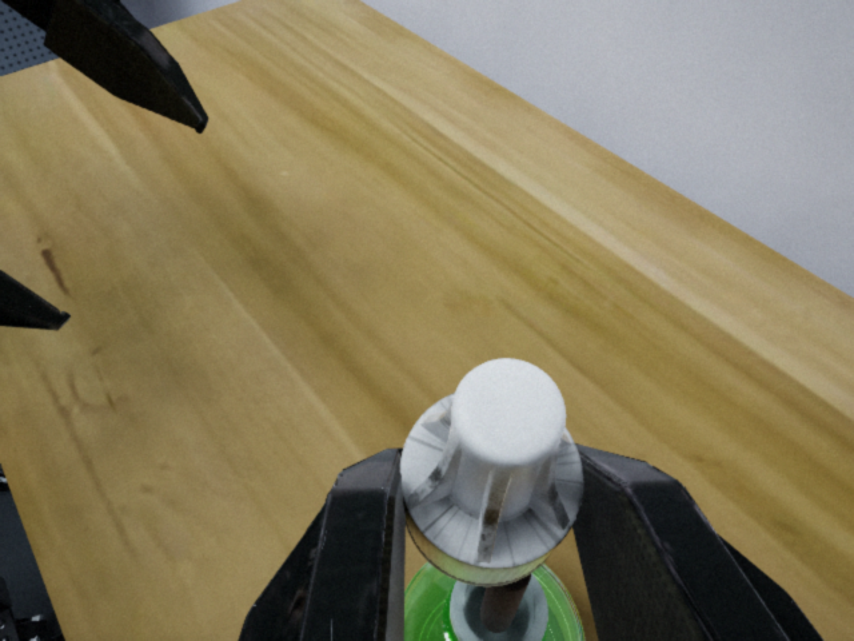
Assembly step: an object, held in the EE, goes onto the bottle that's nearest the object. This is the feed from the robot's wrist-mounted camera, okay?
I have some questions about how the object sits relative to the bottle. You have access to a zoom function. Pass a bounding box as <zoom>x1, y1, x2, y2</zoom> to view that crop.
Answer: <zoom>410, 350, 690, 630</zoom>
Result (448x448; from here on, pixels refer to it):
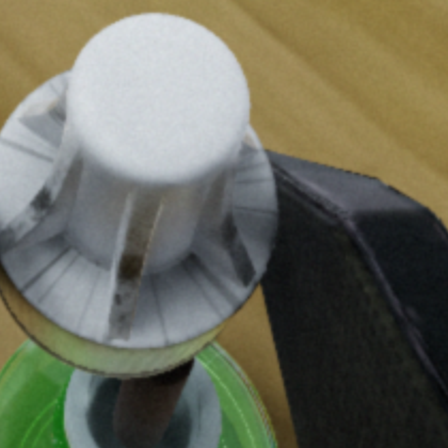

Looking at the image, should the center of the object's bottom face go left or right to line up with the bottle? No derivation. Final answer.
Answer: right

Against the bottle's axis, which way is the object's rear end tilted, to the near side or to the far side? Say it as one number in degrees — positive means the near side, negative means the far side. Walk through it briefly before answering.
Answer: If it were straight, the object would be seen about 24° from end-on
It's seen about 15° from end-on
Its rear end leans 24 - 15 = 9° to the near side, so its leading end points to the far side
Final answer: +9

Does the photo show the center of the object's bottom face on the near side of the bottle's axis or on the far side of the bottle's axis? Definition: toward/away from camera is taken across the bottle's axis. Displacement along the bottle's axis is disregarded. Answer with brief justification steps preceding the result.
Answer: Leading end at (117, 237), bottle at (163, 350)
Gap along the axis ≈ 6.8 mm
Pushed straight on, it lands at (113, 261)
Its miss has a component of 70.3 px to the far side
Scale that way ≈ 8.79 px/mm
Offset = 70.3 / 8.79 = 8.0 mm
Final answer: far side

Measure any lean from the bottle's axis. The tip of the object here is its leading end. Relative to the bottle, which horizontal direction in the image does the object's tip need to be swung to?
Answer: Right

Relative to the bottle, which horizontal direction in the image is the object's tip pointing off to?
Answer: Left

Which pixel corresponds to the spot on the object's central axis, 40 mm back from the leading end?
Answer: (156, 103)

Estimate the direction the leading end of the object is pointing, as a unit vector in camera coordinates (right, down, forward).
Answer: [0.01, 0.50, 0.86]

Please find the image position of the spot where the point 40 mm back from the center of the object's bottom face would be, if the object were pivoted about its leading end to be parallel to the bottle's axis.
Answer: (154, 28)

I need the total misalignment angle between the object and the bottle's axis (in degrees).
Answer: 9°
